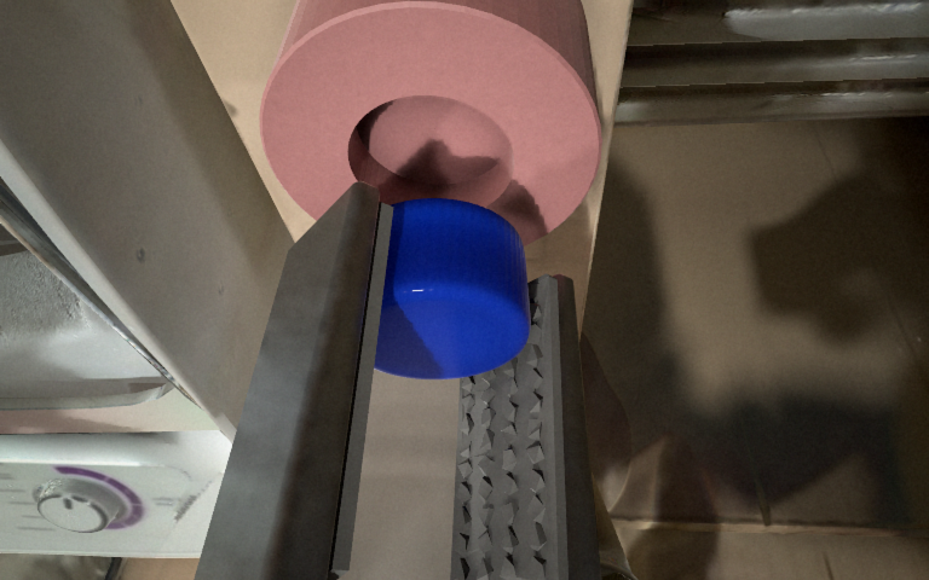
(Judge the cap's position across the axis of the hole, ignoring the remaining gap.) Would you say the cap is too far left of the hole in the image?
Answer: No

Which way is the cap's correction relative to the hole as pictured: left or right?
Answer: Left

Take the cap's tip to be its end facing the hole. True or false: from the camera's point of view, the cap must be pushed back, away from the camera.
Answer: False

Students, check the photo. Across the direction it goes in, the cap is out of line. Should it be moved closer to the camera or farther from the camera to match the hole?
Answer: Closer

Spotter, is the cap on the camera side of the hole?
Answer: No

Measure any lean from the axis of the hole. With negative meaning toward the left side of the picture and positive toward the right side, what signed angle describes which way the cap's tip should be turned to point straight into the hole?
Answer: +4°

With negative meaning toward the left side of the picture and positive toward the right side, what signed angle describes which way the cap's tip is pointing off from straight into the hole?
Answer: -4°

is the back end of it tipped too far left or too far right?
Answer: right
